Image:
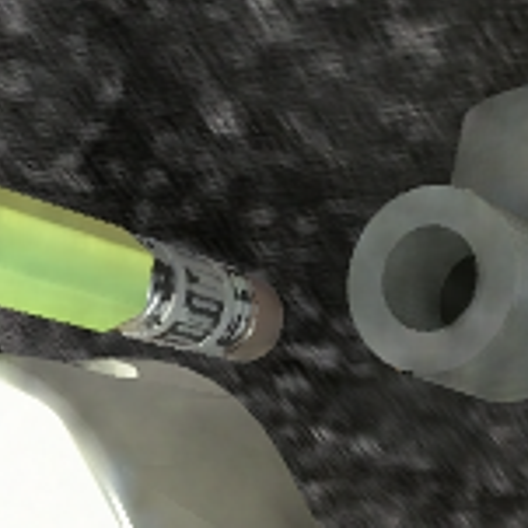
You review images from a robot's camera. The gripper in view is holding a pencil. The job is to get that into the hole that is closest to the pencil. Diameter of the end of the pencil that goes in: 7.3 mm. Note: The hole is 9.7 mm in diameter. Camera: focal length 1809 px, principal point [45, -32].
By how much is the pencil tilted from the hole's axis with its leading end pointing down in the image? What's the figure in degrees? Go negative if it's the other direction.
-1
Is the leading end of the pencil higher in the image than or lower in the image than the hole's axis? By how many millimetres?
lower, 8.6 mm
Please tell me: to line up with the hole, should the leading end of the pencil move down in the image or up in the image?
up
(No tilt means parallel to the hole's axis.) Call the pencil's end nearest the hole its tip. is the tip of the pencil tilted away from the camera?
yes
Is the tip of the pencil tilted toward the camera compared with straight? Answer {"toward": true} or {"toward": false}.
{"toward": false}
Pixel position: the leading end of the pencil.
[249, 319]
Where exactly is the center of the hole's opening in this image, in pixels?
[429, 277]
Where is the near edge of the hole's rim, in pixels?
[474, 293]
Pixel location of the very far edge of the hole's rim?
[385, 262]
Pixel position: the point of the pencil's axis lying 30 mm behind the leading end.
[22, 252]
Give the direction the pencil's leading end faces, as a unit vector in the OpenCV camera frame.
[0.60, 0.30, 0.74]
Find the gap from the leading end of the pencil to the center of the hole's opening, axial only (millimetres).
23.9 mm
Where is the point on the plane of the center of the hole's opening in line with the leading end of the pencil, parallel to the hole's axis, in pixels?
[403, 371]
